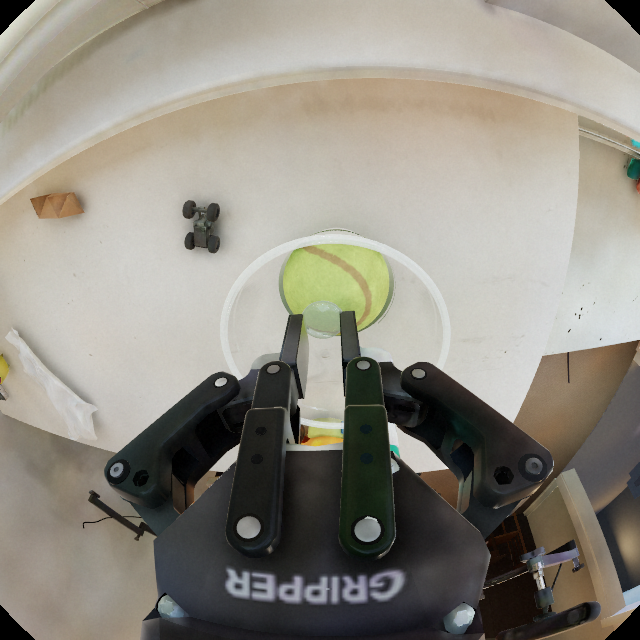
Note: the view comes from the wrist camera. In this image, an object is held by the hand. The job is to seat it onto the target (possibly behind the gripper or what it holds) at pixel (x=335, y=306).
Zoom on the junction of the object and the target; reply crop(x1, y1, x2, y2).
crop(270, 260, 370, 360)
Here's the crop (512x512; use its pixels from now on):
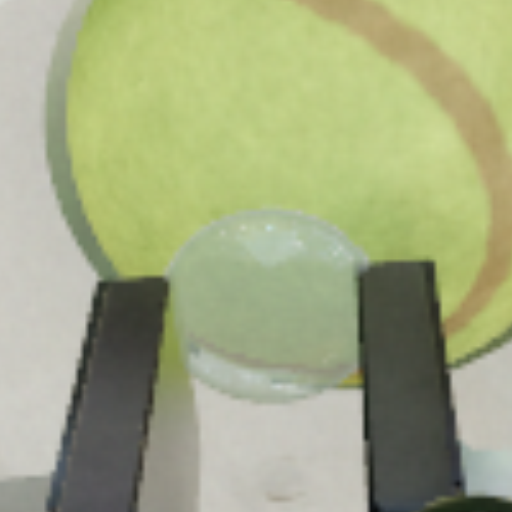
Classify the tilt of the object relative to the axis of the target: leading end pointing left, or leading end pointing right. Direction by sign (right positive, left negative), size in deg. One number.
-2
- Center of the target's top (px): (336, 240)
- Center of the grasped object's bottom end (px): (271, 291)
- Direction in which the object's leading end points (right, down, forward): [0.02, -0.57, 0.82]
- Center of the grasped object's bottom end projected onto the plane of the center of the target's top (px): (276, 238)
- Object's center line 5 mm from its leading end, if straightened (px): (268, 318)
